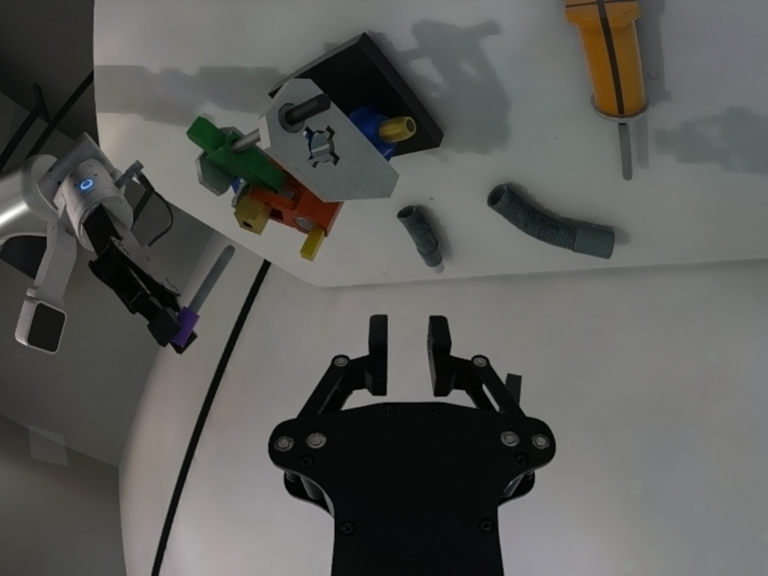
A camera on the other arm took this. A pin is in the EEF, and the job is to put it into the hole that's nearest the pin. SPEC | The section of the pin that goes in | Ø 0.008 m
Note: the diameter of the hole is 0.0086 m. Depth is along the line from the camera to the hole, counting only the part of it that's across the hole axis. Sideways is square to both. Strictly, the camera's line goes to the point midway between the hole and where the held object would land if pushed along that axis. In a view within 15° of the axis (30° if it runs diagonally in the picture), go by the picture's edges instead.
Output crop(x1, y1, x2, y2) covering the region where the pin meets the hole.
crop(180, 180, 280, 280)
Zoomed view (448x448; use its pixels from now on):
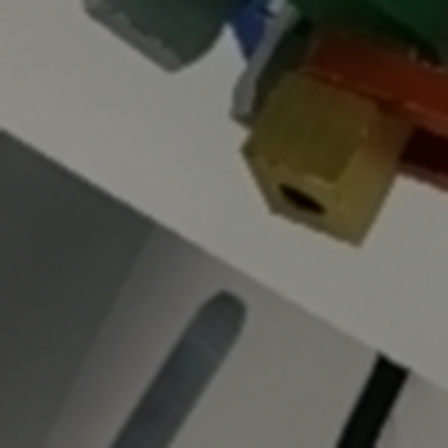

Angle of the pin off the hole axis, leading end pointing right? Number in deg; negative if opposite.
7

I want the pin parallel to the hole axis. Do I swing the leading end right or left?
left

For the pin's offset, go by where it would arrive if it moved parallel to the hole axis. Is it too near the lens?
Yes

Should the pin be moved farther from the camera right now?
Yes

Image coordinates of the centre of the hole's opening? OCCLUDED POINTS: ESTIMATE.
(300, 200)

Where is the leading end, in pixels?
(235, 297)

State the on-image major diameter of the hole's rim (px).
53 px

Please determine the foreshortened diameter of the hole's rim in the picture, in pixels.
17 px

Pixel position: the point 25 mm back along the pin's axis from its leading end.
(147, 433)

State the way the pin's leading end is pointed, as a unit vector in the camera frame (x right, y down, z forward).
[0.44, -0.84, 0.31]

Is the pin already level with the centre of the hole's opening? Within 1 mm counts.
no

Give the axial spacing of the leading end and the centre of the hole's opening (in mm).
21.6 mm

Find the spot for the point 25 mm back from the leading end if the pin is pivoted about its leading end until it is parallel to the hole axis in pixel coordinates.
(164, 441)

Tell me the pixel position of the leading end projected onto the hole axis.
(241, 315)

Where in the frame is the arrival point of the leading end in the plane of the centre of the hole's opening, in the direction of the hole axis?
(296, 179)
